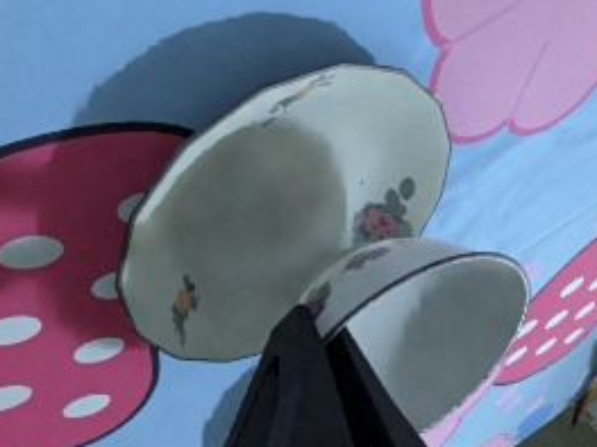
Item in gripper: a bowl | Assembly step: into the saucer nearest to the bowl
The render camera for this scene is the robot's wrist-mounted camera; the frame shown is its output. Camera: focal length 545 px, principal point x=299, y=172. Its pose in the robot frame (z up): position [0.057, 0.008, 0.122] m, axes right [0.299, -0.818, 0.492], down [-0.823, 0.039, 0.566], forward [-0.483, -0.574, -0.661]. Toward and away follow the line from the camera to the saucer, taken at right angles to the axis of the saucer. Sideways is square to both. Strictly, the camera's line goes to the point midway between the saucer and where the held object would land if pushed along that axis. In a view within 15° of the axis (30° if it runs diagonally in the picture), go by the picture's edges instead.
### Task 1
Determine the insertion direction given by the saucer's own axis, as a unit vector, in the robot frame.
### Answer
[0.00, 0.00, -1.00]
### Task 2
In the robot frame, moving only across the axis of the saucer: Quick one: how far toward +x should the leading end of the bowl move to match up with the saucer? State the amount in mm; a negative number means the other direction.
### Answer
22.1
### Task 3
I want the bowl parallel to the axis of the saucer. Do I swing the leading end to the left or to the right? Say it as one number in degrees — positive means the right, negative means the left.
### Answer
-1
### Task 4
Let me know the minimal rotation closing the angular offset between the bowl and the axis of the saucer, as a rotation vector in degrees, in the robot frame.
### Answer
[4, -3, 0]
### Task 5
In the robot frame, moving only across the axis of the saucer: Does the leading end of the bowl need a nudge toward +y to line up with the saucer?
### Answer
yes
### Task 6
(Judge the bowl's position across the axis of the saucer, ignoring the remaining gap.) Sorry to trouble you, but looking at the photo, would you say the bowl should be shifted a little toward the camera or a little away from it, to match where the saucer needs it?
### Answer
toward
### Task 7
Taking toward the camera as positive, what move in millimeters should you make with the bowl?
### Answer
31.5 mm
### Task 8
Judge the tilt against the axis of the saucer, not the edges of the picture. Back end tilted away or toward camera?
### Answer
toward
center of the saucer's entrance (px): x=306, y=234
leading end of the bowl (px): x=348, y=288
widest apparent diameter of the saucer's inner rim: 369 px
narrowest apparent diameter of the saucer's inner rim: 221 px
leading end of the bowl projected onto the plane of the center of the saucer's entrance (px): x=338, y=275
